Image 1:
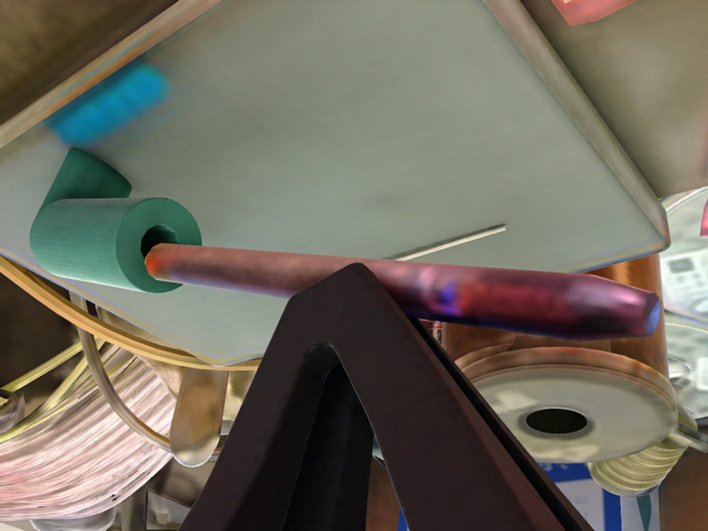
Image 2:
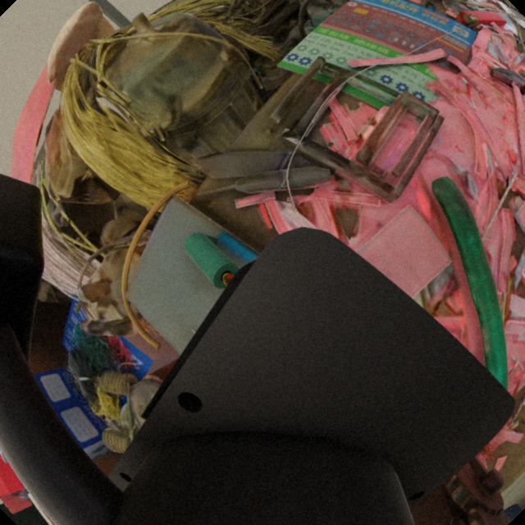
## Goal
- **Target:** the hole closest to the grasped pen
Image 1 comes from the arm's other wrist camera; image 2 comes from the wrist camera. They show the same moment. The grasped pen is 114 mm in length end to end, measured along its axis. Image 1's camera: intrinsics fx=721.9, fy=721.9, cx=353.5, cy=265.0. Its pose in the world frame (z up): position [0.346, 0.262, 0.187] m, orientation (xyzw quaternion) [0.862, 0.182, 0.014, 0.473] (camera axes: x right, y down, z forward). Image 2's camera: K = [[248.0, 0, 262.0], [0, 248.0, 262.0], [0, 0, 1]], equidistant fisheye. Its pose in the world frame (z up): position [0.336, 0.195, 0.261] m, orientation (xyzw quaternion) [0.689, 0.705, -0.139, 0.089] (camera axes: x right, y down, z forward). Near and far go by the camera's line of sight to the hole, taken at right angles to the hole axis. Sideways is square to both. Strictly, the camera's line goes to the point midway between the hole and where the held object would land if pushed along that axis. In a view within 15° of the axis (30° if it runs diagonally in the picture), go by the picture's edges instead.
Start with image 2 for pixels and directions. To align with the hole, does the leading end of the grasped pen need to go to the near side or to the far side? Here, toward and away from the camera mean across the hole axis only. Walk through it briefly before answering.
Image 2: leading end at (225, 276), hole at (226, 276)
Image 1: leading end at (155, 261), hole at (160, 245)
Let g be the gap along the axis, d the offset away from image 2's camera, and s the offset to the right in image 2
s ≈ -0.4 mm
In image 2 it looks -0.1 mm out along the axis: 0.75 g + 0.67 d = -0.1
In image 1 it looks 3.5 mm across the axis (down is positive): -0.68 d - 0.74 s = 3.5
Solving: g = 4.1 mm, d = -4.7 mm
So: far side
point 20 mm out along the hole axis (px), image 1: (206, 249)
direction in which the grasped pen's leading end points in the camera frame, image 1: [-0.70, -0.06, 0.71]
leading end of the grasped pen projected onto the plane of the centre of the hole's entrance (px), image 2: (223, 273)
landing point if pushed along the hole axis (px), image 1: (146, 260)
